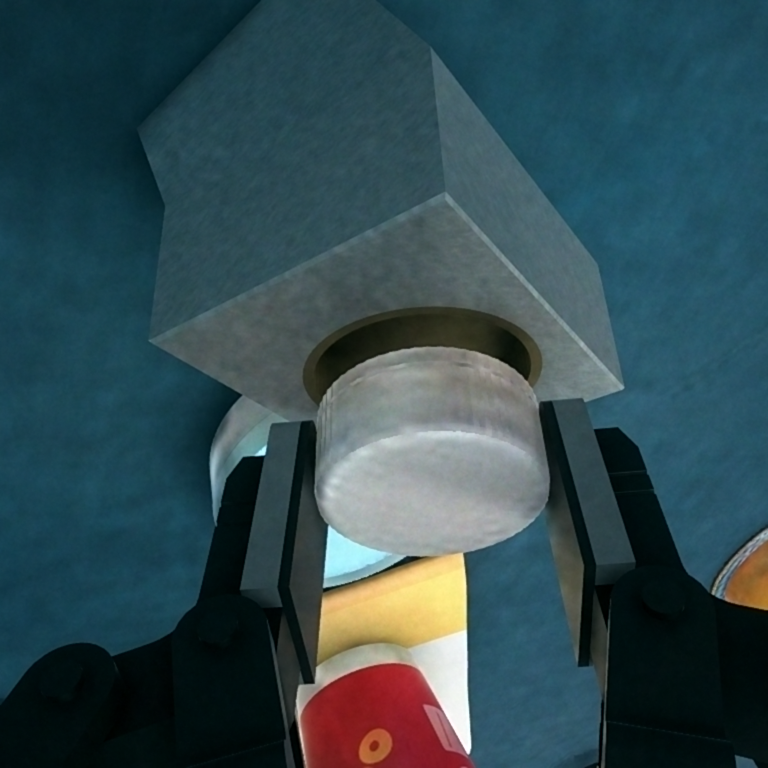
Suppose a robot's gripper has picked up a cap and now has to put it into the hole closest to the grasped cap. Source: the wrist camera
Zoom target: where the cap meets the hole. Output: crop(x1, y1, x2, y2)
crop(230, 140, 700, 610)
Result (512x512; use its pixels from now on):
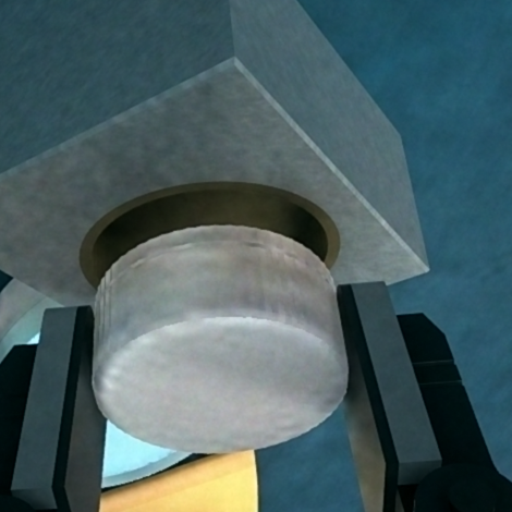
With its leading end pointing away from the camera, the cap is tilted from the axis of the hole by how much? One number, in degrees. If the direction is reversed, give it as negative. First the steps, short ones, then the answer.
Leading end at [214, 305]
10 mm back along its center line: [218, 356]
If it were straight, that would be at [219, 361]
The difference has a component of 4.4 px nearer to the camera
At about 2.72 px/mm, that's 4.4 / 2.72 = 1.6 mm
Its rear end leans asin(1.6 / 10) = 9° that way, so its leading end points further from the camera
Final answer: 9
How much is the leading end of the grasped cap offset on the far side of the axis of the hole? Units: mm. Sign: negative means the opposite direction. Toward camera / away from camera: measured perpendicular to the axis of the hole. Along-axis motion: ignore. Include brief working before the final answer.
Leading end at [214, 305], hole at [209, 258]
Gap along the axis ≈ 10.2 mm
Pushed straight in, it lands at [210, 251]
Its miss has a component of 7.0 px nearer to the camera
Scale that way ≈ 3.09 px/mm
Offset = 7.0 / 3.09 = 2.3 mm
Final answer: -2.3
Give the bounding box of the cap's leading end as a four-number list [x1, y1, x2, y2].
[95, 223, 334, 371]
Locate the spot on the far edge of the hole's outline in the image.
[213, 313]
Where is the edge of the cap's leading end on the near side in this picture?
[209, 224]
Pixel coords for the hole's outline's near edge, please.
[204, 189]
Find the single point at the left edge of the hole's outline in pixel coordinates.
[92, 267]
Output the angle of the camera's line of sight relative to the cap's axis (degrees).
53°
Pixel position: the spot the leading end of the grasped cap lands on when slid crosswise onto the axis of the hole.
[213, 311]
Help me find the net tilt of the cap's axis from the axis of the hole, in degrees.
9°
